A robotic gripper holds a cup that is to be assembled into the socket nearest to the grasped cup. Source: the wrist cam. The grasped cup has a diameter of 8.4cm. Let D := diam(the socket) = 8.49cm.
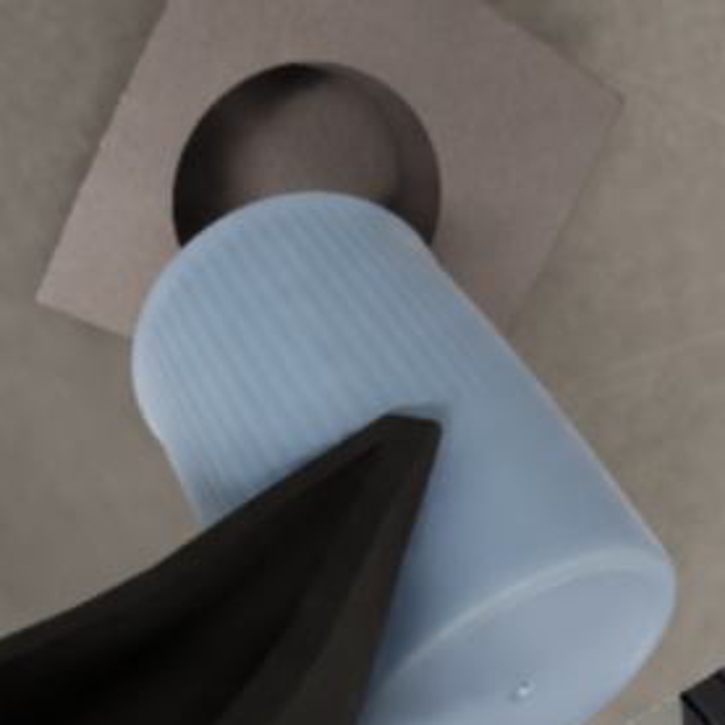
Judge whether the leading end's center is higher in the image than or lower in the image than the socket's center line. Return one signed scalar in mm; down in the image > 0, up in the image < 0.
30.0
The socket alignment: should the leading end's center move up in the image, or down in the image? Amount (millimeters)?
30.0 mm up
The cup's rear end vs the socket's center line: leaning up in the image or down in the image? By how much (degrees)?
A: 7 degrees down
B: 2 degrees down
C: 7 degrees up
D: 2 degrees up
A
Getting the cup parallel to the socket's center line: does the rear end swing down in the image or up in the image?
up
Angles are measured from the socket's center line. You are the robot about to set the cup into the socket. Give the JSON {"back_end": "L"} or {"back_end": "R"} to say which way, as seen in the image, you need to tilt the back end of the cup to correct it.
{"back_end": "L"}
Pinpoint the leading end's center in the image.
(297, 350)
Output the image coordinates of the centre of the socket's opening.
(313, 202)
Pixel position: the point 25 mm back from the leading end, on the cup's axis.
(331, 402)
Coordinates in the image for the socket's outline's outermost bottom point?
(311, 334)
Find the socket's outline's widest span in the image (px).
277
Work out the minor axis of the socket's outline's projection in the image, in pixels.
263
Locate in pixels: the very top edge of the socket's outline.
(313, 61)
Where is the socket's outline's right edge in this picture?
(441, 198)
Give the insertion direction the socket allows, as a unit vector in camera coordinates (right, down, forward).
[-0.22, -0.28, 0.93]
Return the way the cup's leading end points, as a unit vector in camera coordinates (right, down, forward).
[-0.29, -0.40, 0.87]
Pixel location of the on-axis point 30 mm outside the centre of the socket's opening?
(342, 221)
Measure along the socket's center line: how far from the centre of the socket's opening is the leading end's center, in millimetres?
Unclear from this far: about 35 to 58 mm. A closer look would help.
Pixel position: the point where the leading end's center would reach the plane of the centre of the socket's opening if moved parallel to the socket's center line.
(264, 300)
